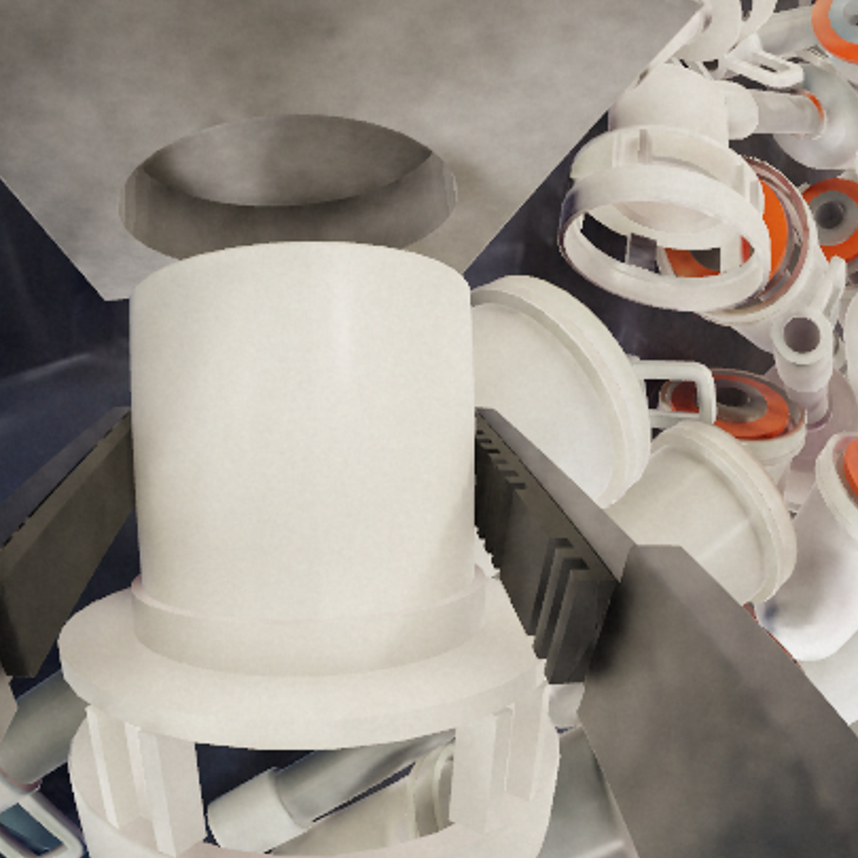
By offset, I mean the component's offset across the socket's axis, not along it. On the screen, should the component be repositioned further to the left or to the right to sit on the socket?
It should be repositioned further to the left.
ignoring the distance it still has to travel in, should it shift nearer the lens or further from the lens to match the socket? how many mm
further from the lens, 6 mm
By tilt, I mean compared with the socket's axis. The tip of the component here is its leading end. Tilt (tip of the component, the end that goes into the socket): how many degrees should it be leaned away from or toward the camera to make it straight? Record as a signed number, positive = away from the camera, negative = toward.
5°
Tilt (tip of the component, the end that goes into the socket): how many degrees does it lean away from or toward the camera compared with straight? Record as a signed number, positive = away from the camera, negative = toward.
-5°
